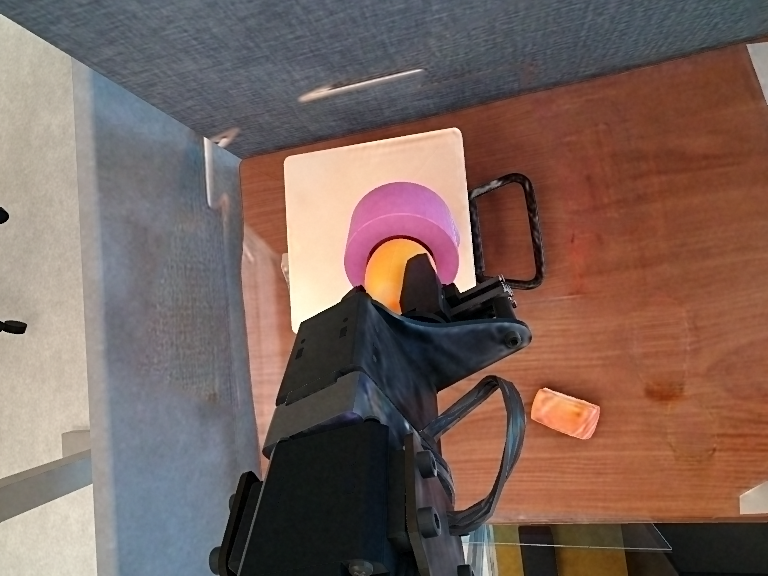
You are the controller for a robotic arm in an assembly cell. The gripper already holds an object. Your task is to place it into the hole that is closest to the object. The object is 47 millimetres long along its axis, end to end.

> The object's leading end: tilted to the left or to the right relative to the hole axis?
right

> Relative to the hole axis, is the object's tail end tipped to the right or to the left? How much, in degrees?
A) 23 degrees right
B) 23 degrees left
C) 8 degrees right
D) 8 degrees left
D

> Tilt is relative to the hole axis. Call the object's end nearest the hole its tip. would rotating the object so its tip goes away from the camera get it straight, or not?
no

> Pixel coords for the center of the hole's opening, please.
(401,265)

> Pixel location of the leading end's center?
(402,272)

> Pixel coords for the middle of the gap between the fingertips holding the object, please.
(394,287)

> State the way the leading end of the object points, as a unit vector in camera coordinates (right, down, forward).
[0.17, -0.32, 0.93]

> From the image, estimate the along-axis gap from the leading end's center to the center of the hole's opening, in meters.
0.0063 m

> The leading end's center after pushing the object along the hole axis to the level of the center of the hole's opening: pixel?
(402,265)
